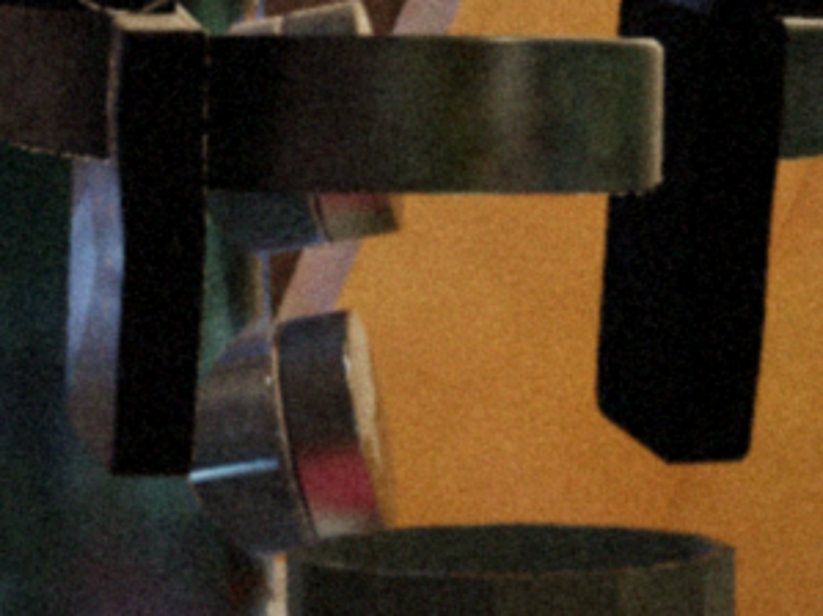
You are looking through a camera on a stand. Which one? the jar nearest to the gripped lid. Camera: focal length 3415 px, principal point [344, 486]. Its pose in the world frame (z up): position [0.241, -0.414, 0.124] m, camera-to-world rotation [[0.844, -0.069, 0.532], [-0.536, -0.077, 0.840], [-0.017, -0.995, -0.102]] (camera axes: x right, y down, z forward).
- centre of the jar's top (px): [508, 548]
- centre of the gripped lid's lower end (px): [403, 190]
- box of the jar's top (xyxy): [288, 522, 730, 576]
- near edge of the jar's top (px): [512, 576]
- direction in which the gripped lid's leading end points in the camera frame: [0.00, 0.99, 0.10]
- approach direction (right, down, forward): [0.02, 0.99, 0.10]
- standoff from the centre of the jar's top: 30.0 mm
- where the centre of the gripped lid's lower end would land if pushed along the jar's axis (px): [409, 540]

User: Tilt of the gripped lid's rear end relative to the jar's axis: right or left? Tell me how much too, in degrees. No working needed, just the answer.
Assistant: right, 1°

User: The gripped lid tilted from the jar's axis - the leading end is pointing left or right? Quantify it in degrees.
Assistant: left, 1°

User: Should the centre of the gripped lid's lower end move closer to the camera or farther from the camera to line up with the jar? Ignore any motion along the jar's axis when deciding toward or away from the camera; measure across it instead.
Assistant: closer

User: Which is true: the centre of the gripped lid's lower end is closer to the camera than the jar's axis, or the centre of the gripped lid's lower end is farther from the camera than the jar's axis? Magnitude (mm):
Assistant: farther, 6.2 mm

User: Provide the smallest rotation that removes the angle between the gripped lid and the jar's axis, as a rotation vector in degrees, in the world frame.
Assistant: [-1, -1, 0]

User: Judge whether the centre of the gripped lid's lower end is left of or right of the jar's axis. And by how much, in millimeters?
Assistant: left, 8.4 mm

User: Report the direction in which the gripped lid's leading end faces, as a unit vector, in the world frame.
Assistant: [-0.02, 0.01, -1.00]

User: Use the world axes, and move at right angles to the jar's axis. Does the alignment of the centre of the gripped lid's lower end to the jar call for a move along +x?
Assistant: yes

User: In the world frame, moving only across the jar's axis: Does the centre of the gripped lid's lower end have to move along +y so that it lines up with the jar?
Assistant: no

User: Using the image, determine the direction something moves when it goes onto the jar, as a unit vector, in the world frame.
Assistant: [0.00, 0.00, -1.00]
